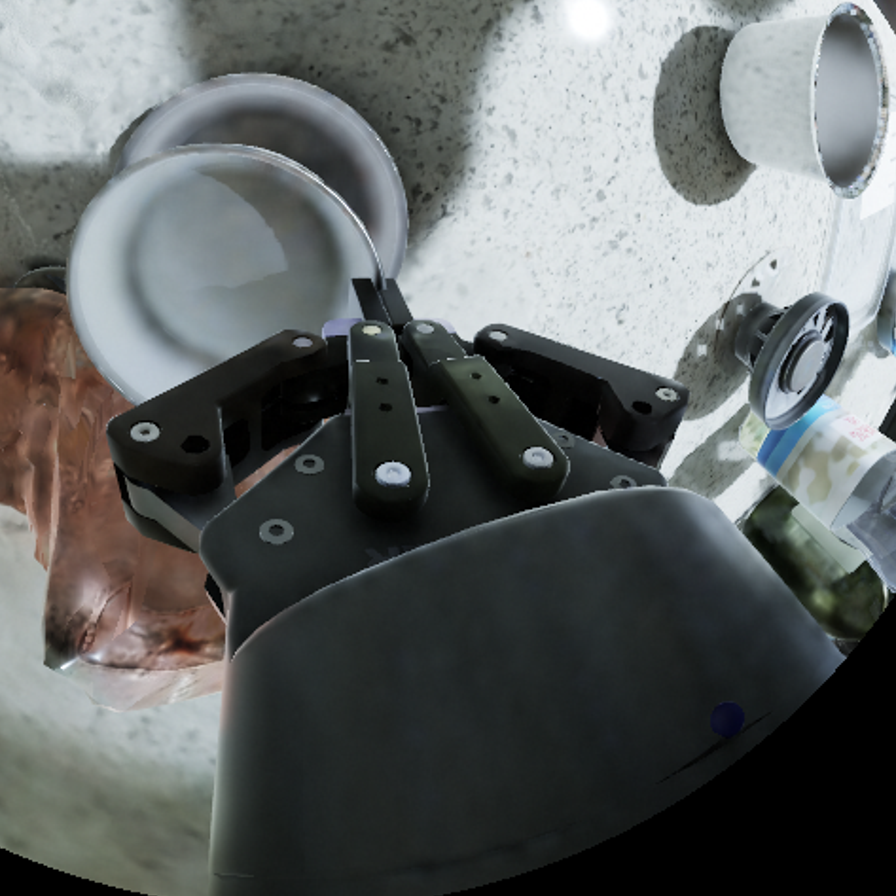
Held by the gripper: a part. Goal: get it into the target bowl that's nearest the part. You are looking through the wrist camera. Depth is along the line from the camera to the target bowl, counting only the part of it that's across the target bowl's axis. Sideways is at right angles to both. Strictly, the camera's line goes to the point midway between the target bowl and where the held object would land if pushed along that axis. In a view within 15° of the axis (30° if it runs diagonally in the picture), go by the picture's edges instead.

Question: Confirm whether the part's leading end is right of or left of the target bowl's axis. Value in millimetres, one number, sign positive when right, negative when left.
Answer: -1
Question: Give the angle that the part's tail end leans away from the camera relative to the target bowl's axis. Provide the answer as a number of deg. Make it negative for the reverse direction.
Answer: 2
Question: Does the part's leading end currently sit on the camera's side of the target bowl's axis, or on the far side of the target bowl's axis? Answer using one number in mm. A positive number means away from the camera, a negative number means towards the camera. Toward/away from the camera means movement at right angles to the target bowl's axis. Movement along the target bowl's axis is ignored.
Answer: 12
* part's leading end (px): (236, 266)
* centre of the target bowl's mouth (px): (252, 232)
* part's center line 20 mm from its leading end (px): (228, 285)
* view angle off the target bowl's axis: 17°
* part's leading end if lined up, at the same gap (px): (249, 240)
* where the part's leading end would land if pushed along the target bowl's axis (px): (240, 256)
